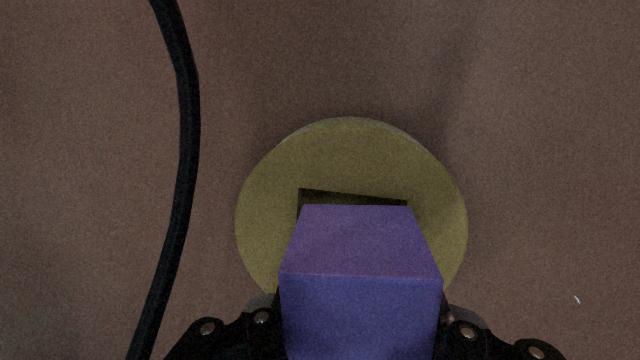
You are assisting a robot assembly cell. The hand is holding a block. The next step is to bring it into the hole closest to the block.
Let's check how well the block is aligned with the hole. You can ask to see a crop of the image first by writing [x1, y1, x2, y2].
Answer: [280, 120, 520, 360]
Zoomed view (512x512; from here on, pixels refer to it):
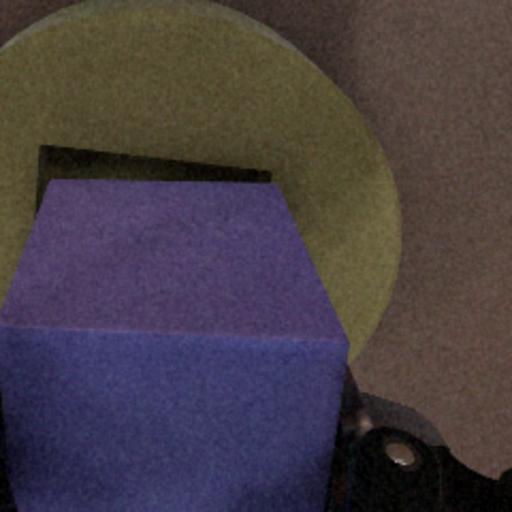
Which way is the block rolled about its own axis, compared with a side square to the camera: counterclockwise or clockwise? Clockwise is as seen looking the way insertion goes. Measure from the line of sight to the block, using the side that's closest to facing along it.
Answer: clockwise
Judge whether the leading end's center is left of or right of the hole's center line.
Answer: right
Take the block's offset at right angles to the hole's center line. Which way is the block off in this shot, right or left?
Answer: It's off to the right.
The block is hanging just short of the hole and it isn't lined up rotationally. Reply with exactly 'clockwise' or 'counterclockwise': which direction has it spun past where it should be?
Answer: counterclockwise
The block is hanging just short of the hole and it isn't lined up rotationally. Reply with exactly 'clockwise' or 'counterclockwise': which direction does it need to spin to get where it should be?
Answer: clockwise
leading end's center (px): x=160, y=277
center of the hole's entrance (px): x=140, y=258
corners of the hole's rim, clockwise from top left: x=39, y=144, x=273, y=171, x=231, y=361, x=28, y=333
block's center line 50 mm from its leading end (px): x=162, y=420
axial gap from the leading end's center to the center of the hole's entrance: 8.9 mm
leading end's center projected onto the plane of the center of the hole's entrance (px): x=159, y=259
